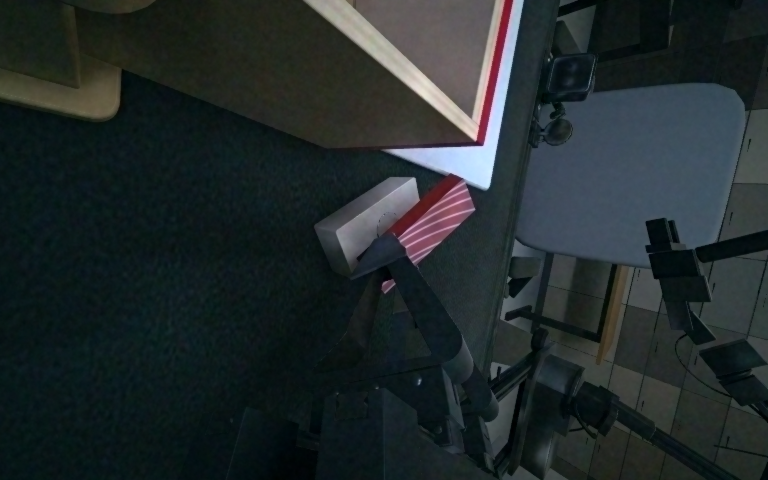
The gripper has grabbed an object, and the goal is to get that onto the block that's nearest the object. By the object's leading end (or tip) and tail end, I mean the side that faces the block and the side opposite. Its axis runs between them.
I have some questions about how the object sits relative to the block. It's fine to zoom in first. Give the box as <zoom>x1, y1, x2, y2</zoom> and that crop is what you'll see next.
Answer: <zoom>300, 130, 540, 370</zoom>
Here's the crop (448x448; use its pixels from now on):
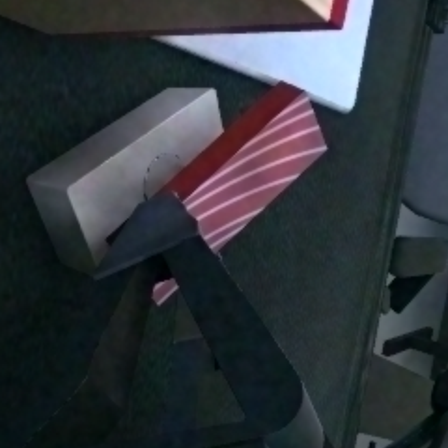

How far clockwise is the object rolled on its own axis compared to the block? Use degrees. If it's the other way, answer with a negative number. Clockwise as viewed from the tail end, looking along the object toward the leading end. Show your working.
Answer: Across its leading end, its midline runs from (124, 264) to (293, 109)
Matched to the block, that would run from (110, 237) to (299, 137)
So it's rolled about 18° counterclockwise
Final answer: -18

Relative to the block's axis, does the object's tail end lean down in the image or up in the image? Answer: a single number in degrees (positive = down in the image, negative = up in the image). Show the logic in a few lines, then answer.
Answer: Leading end at (212, 183)
10 mm back along its center line: (232, 195)
If it were straight, that would be at (238, 188)
The difference has a component of 7.9 px down in the image
At about 3.33 px/mm, that's 7.9 / 3.33 = 2.4 mm
Its tail end leans asin(2.4 / 10) = 14° that way, so its leading end points up in the image
Final answer: +14

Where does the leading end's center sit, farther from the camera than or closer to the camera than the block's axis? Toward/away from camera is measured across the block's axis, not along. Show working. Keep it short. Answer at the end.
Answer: Leading end at (212, 183), block at (164, 180)
Gap along the axis ≈ 17.7 mm
Pushed straight on, it lands at (171, 176)
Its miss has a component of 6.4 px farther from the camera
Scale that way ≈ 2.04 px/mm
Offset = 6.4 / 2.04 = 3.1 mm
Final answer: farther

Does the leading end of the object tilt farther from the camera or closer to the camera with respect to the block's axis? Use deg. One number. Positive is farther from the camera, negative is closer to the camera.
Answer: +9

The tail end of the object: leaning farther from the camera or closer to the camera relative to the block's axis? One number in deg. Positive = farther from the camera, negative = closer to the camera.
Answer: -9
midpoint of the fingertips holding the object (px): (187, 225)
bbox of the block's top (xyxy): [64, 86, 236, 287]
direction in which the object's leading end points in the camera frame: [-0.52, -0.38, 0.76]
